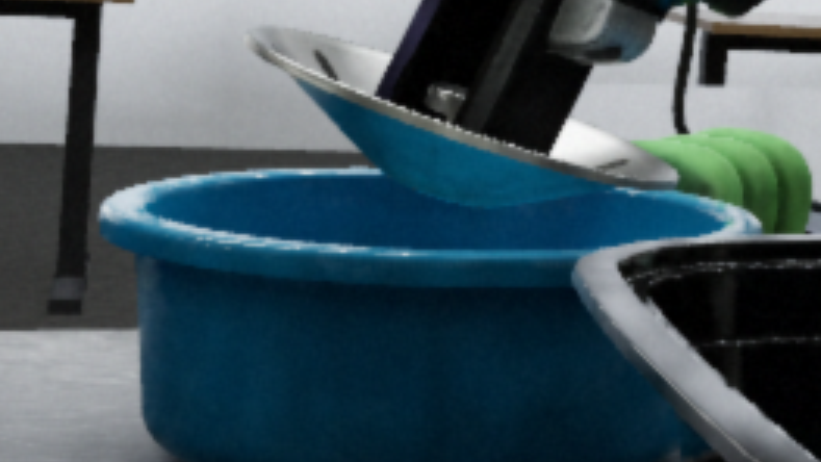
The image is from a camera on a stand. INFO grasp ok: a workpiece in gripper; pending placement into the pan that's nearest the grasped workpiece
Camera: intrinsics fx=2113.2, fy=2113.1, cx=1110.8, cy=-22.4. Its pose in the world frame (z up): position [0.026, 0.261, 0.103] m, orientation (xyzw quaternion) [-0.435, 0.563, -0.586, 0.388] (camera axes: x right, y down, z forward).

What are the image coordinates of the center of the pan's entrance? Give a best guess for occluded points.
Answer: (446, 206)
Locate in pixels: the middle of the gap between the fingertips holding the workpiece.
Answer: (453, 142)
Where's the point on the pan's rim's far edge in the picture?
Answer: (448, 172)
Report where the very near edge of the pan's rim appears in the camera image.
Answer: (444, 250)
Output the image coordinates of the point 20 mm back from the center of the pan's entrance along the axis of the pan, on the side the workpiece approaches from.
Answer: (453, 102)
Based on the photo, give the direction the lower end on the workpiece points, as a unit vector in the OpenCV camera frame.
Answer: [-0.35, 0.93, -0.04]
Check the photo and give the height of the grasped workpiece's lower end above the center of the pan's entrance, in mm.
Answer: 2.8 mm
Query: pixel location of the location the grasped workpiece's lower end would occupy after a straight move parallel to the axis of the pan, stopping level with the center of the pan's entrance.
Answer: (433, 208)
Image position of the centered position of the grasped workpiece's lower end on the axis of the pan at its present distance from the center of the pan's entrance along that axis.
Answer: (447, 191)
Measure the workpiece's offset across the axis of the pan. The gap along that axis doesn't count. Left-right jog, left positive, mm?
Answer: -2.4 mm
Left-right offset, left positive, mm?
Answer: 2.4 mm
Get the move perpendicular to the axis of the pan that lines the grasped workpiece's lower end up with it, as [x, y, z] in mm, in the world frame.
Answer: [3.6, -2.5, 0.0]
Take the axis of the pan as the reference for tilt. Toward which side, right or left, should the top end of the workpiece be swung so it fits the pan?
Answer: left
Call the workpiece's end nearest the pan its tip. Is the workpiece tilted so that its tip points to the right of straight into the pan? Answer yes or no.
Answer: no
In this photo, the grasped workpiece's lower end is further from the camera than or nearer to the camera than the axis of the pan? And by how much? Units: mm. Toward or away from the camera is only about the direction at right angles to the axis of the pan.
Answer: Hard to tell from this view: probably between 16.0 mm nearer and 2.0 mm further. I'd look again from closer, or from another side.
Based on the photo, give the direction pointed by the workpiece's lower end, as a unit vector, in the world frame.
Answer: [0.04, 0.29, -0.96]
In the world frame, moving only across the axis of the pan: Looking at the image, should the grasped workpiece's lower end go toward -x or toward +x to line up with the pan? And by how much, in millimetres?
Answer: Hard to tell from this view: probably between 1.0 mm -x and 17.0 mm +x. A closer look or another angle would help.
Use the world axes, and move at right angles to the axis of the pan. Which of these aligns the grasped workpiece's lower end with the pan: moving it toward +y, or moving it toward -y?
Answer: -y
